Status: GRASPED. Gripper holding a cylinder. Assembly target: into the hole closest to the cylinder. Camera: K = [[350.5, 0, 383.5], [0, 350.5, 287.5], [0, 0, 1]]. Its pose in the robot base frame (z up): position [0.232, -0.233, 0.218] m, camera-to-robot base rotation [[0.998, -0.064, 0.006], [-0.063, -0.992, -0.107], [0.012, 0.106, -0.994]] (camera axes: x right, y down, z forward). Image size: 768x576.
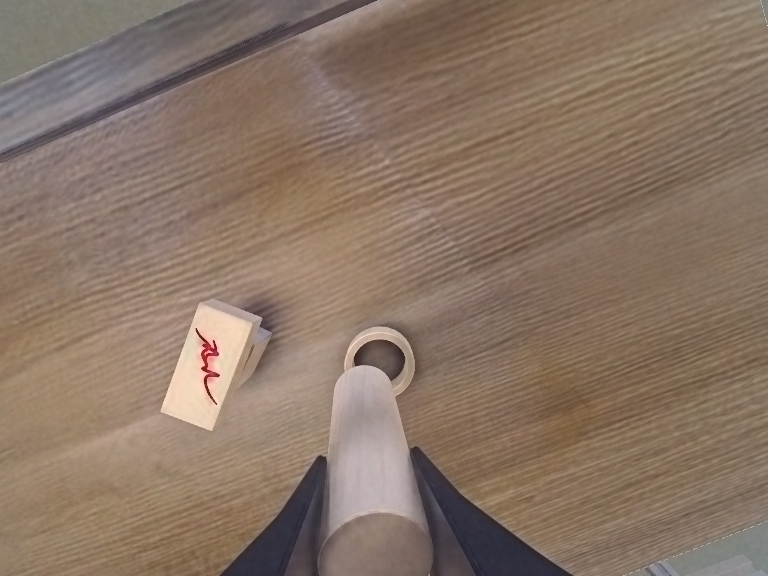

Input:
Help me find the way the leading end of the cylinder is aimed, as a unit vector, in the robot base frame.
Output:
[-0.07, 0.08, -0.99]
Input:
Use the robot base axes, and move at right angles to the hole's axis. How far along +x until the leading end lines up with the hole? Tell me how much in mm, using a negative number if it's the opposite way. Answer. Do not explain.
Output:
8
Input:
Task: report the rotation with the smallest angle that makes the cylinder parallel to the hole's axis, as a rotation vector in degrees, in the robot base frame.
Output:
[-5, -4, 0]
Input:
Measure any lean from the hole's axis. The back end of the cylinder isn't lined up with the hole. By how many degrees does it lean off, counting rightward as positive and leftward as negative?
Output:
+4.8°
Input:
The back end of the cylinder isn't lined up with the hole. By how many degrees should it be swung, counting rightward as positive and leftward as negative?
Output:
-4.8°
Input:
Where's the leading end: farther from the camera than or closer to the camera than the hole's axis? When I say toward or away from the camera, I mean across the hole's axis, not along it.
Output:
Farther
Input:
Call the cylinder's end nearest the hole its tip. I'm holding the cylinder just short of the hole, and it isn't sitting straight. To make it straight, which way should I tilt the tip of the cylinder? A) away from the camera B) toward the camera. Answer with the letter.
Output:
A
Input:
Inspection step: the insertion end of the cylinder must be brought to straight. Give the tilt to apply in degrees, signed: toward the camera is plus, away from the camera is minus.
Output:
-4.1°
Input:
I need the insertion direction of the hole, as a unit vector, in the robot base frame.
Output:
[0.00, 0.00, -1.00]
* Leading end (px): (363, 393)
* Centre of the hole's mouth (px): (379, 366)
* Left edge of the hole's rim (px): (351, 365)
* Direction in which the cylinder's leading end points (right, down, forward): [-0.09, -0.18, 0.98]
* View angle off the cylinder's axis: 27.2°
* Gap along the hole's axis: 30 mm
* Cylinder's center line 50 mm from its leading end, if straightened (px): (357, 448)
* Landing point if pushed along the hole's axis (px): (365, 372)
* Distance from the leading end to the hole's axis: 9 mm
